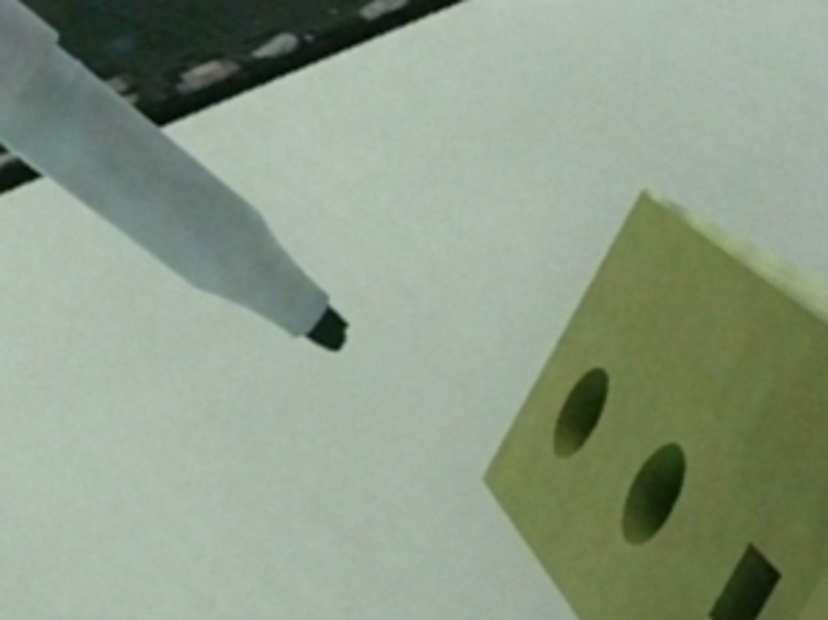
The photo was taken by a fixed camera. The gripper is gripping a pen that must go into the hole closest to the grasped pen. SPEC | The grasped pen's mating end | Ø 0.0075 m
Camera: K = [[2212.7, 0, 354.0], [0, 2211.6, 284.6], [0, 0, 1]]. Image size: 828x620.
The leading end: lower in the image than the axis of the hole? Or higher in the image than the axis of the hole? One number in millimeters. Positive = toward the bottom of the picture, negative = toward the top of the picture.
-0.3

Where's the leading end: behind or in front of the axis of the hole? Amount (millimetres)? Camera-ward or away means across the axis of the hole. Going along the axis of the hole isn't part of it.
0.7 mm behind
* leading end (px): [349, 346]
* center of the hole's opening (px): [653, 494]
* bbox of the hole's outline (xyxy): [621, 443, 685, 545]
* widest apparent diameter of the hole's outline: 111 px
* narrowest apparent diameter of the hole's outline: 49 px
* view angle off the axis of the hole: 65°
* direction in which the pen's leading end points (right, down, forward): [0.75, 0.60, 0.27]
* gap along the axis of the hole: 29.2 mm
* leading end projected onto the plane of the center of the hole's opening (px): [651, 489]
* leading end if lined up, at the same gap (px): [349, 350]
